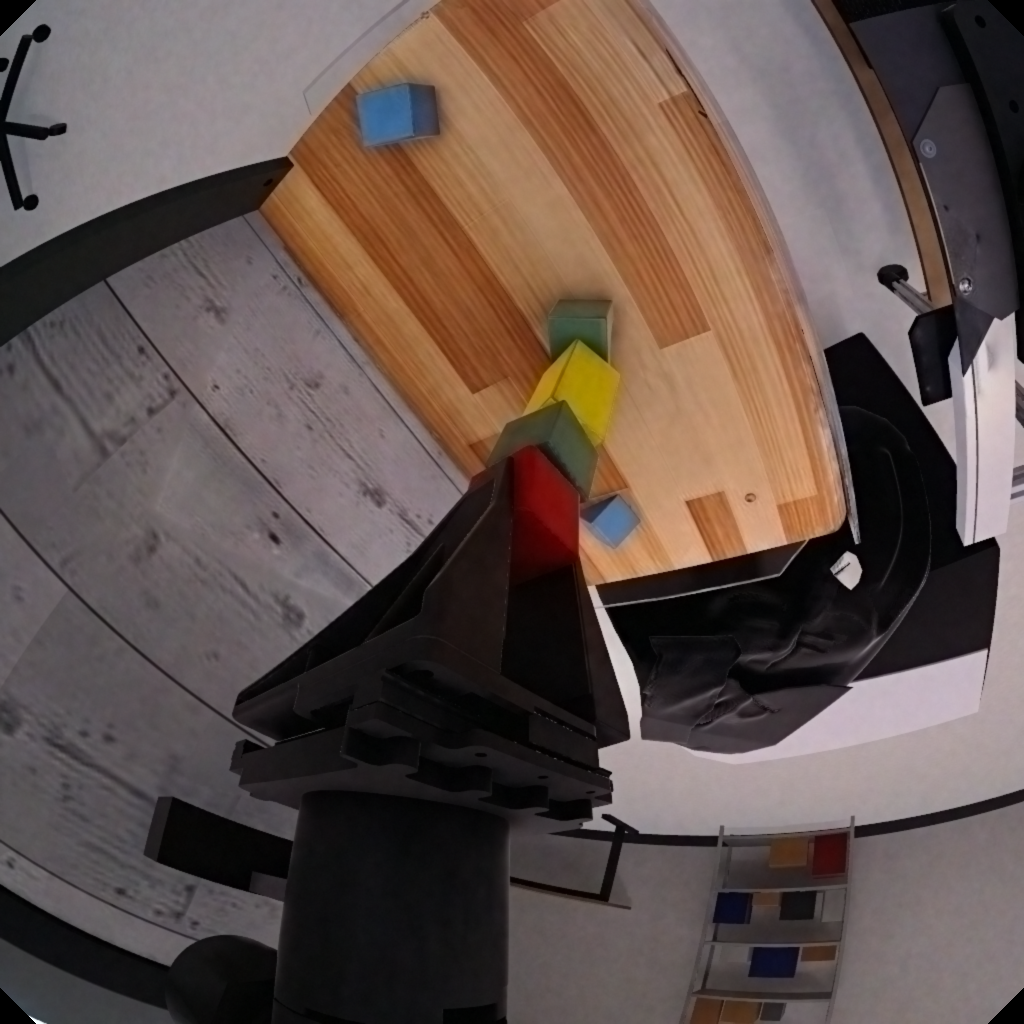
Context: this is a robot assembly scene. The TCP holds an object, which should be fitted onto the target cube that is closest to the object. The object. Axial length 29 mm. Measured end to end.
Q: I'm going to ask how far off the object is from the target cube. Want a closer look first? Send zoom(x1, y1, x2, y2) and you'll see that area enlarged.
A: zoom(450, 390, 700, 640)
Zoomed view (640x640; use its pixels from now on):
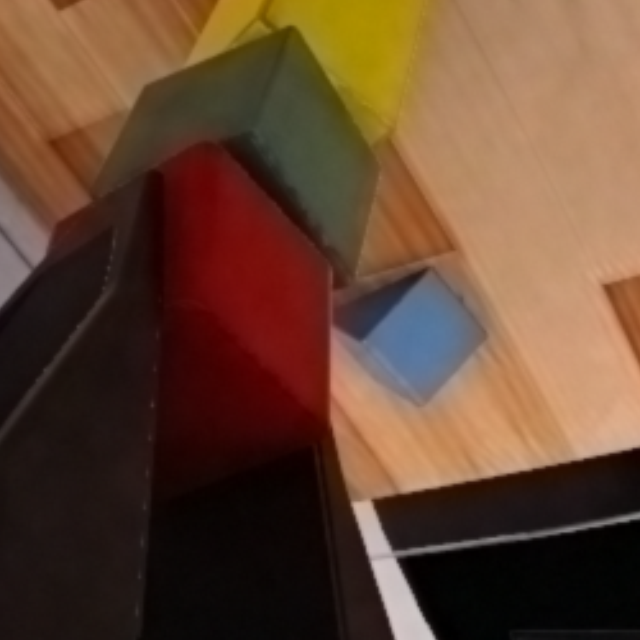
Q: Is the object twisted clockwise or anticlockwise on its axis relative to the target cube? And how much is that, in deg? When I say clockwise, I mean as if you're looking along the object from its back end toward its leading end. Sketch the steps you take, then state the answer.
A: Across its leading end, its midline runs from (112, 289) to (277, 203)
Matched to the target cube, that would run from (106, 284) to (283, 209)
So it's rolled about 5° anticlockwise
Final answer: 5° anticlockwise
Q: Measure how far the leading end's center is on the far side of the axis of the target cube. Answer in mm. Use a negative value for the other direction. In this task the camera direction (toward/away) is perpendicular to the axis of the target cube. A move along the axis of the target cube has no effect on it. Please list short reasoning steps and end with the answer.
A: Leading end at (191, 248), target cube at (219, 240)
Gap along the axis ≈ 5.0 mm
Pushed straight on, it lands at (200, 225)
Its miss has a component of 7.1 px nearer to the camera
Scale that way ≈ 5.21 px/mm
Offset = 7.1 / 5.21 = 1.4 mm
Final answer: -1.4
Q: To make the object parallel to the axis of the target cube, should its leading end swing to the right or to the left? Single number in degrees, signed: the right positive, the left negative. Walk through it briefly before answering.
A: Leading end at (191, 248)
20 mm back along its center line: (178, 356)
If it were straight, that would be at (150, 349)
The difference has a component of 28.5 px to the right
At about 7.9 px/mm, that's 28.5 / 7.9 = 3.6 mm
Its back end leans asin(3.6 / 20) = 10° that way, so its leading end points to the left
Final answer: 10
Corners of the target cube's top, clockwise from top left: (82, 193), (253, 129), (358, 288), (190, 335)
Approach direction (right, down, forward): [0.28, -0.68, 0.68]
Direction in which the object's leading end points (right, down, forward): [0.10, -0.72, 0.69]
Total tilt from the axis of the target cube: 10°
